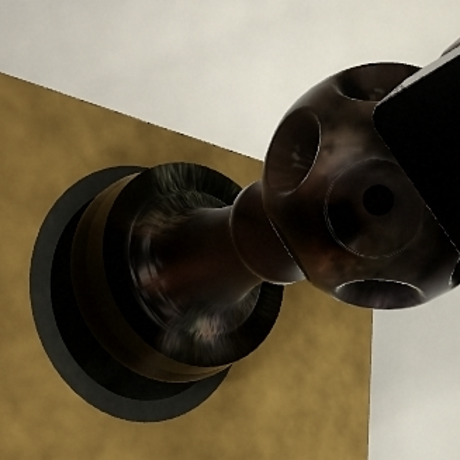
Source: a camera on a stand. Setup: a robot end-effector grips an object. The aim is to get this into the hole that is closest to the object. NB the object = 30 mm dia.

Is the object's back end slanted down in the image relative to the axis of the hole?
No
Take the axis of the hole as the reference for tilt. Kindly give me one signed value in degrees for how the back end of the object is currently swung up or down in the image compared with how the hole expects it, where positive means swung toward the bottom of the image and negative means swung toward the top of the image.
-6.8°
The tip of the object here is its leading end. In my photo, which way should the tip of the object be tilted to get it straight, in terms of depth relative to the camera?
Toward the camera
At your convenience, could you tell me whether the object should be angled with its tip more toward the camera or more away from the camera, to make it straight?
Toward
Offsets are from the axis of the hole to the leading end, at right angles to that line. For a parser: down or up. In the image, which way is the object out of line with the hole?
up
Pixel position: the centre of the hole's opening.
(146, 293)
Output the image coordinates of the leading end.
(166, 278)
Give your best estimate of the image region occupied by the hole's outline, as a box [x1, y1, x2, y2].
[50, 187, 229, 400]
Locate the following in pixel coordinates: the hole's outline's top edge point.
(122, 187)
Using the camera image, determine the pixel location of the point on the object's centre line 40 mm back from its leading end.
(345, 193)
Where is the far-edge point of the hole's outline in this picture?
(226, 275)
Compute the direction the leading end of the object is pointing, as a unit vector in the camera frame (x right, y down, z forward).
[-0.57, 0.19, 0.80]
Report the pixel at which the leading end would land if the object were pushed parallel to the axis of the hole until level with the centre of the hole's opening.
(141, 284)
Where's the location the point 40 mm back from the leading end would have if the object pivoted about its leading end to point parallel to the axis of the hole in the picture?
(374, 232)
